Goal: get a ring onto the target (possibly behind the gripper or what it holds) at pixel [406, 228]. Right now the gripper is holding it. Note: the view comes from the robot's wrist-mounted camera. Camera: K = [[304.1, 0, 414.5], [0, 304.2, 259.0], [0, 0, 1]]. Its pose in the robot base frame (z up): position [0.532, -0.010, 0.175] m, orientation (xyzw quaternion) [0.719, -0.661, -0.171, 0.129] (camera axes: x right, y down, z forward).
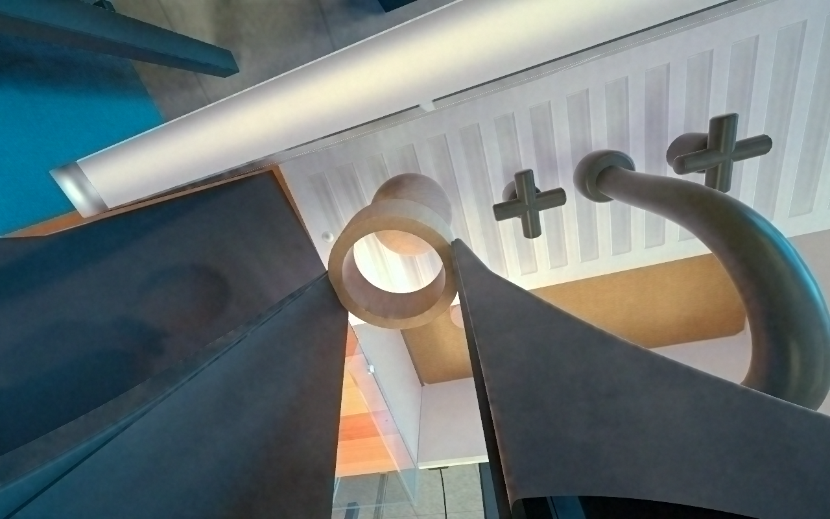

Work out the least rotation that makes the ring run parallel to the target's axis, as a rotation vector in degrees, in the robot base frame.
[-2, 4, 0]
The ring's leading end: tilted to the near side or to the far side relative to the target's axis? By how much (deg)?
Near side, 3°
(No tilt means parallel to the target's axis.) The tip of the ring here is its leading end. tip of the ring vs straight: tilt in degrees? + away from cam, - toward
-3°
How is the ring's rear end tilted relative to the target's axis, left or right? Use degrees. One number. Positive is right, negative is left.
2
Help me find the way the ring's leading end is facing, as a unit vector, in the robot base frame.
[0.06, 0.03, -1.00]
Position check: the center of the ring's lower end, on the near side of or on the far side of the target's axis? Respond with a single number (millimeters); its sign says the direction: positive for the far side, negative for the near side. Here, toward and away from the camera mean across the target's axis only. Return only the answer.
0.6
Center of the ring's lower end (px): [398, 255]
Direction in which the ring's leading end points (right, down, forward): [0.05, -0.47, 0.88]
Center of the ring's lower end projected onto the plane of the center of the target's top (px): [406, 229]
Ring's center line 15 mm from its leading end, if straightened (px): [392, 274]
